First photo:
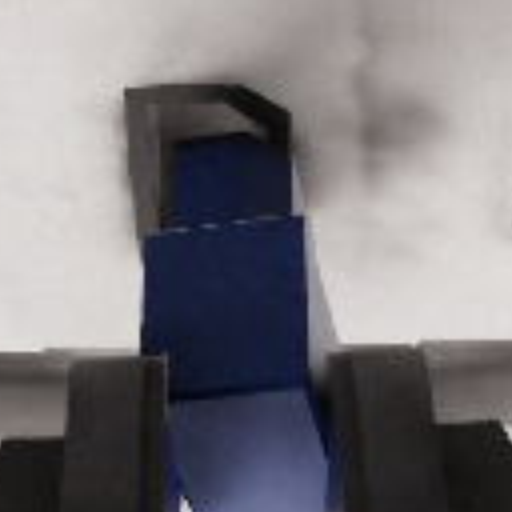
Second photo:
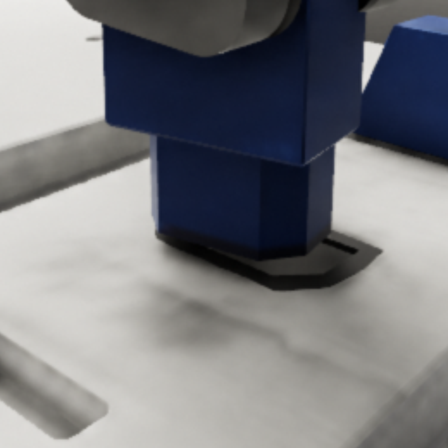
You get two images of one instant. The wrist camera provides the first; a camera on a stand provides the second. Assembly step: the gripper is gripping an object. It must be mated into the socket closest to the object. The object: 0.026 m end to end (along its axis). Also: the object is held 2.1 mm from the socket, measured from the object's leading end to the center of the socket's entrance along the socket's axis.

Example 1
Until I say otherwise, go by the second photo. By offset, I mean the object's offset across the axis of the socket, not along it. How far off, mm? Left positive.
3 mm

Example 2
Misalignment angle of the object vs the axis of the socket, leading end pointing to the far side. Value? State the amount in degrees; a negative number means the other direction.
-0.9

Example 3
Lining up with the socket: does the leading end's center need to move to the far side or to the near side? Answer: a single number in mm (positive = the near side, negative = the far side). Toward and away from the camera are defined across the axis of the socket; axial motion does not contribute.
-2

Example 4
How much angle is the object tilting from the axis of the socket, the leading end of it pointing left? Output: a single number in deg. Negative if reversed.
-0.2
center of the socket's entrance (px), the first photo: (210, 179)
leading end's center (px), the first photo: (250, 201)
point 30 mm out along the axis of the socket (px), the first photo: (209, 490)
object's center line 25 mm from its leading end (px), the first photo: (252, 462)
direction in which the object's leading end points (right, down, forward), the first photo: [0.02, -0.74, 0.67]
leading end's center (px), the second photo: (231, 228)
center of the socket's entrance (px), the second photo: (257, 238)
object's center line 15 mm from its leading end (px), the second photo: (232, 80)
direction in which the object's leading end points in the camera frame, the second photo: [-0.02, 0.96, 0.29]
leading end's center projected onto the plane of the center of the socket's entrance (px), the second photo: (231, 247)
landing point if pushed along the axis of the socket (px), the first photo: (250, 183)
